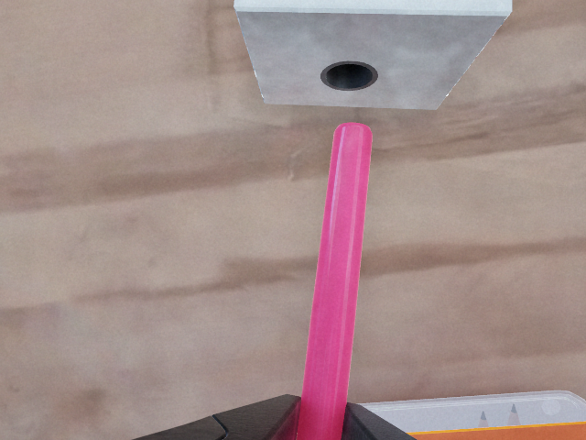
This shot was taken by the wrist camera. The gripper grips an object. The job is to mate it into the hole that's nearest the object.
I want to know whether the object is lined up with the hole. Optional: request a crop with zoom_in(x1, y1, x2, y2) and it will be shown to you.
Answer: zoom_in(180, 30, 440, 290)
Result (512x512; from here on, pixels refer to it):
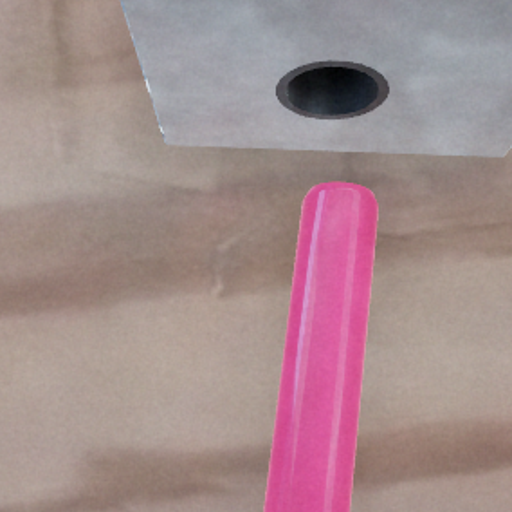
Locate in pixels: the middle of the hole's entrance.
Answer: (331, 92)
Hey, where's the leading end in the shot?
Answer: (341, 194)
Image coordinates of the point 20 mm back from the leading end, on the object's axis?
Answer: (324, 350)
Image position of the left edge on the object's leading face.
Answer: (303, 191)
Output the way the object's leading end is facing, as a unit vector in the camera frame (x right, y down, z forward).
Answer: [0.12, -0.99, 0.10]
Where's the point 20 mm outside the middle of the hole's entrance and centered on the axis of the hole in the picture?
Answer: (324, 241)
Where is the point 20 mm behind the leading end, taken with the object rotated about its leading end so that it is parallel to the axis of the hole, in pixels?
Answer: (333, 351)
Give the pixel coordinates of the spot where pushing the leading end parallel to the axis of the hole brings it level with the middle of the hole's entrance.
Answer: (346, 89)
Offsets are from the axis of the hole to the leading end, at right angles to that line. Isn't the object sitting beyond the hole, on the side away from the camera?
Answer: No
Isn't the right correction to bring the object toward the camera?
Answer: No
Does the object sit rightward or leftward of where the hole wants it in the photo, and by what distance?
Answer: Rightward, 2 mm
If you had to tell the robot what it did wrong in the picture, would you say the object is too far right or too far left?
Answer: I'd say it's too far right.
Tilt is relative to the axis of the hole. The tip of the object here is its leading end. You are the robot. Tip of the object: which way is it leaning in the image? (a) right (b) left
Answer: a
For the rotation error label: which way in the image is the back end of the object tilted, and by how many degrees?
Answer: Left, 3°
